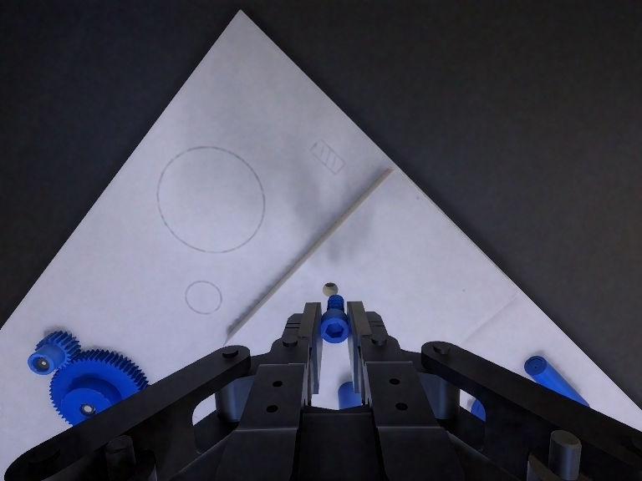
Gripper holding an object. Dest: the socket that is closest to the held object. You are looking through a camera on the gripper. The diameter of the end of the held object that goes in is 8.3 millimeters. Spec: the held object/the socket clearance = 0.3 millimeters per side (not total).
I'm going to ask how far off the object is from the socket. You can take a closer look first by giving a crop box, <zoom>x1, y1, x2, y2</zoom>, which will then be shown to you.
<zoom>280, 220, 400, 340</zoom>
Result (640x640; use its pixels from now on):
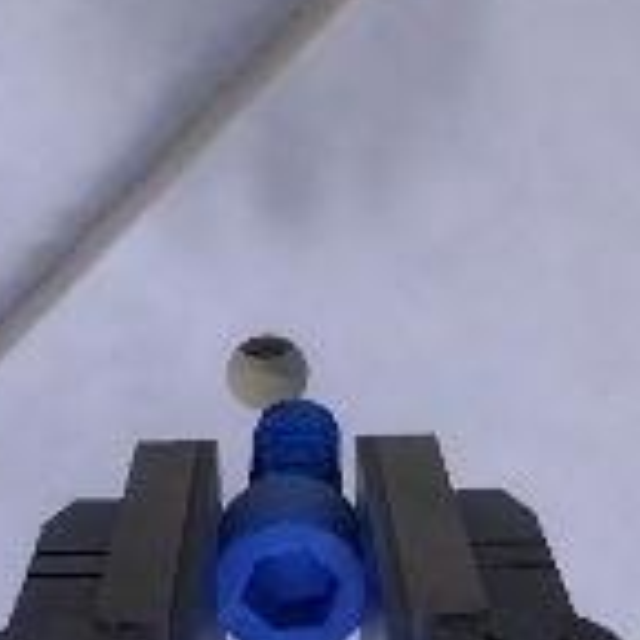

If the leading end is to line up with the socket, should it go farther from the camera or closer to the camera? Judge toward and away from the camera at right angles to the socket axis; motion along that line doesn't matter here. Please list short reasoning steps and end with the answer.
Leading end at (297, 435), socket at (267, 374)
Gap along the axis ≈ 27.5 mm
Pushed straight in, it lands at (287, 322)
Its miss has a component of 49.9 px closer to the camera
Scale that way ≈ 8.42 px/mm
Offset = 49.9 / 8.42 = 5.9 mm
=> farther

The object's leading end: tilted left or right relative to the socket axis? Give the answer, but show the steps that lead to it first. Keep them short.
Leading end at (297, 435)
20 mm back along its center line: (291, 541)
If it were straight, that would be at (306, 542)
The difference has a component of 15.2 px left
At about 11.85 px/mm, that's 15.2 / 11.85 = 1.3 mm
Its back end leans asin(1.3 / 20) = 4° that way, so its leading end points right
=> right
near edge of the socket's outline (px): (264, 336)
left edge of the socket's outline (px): (226, 376)
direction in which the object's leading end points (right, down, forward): [0.07, -0.28, 0.96]
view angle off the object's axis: 26 degrees
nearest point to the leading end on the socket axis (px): (274, 493)
